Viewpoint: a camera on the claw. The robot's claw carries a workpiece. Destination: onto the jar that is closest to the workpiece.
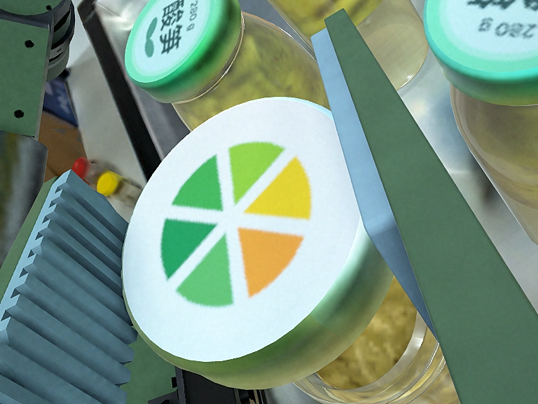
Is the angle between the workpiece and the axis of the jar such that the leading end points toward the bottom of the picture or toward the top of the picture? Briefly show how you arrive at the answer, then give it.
Leading end at (266, 245)
10 mm back along its center line: (238, 224)
If it were straight, that would be at (234, 230)
The difference has a component of 6.8 px toward the top of the picture
At about 5.71 px/mm, that's 6.8 / 5.71 = 1.2 mm
Its tail end leans asin(1.2 / 10) = 7° that way, so its leading end points toward the bottom of the picture
Answer: Down
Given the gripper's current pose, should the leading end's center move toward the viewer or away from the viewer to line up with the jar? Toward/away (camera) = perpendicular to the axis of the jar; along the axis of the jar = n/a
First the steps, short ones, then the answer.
Leading end at (266, 245), jar at (338, 305)
Gap along the axis ≈ 35.9 mm
Pushed straight on, it lands at (351, 284)
Its miss has a component of 4.5 px toward the viewer
Scale that way ≈ 3.68 px/mm
Offset = 4.5 / 3.68 = 1.2 mm
Answer: Away
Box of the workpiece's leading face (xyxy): [159, 127, 403, 390]
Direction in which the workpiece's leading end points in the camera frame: [0.50, 0.43, 0.75]
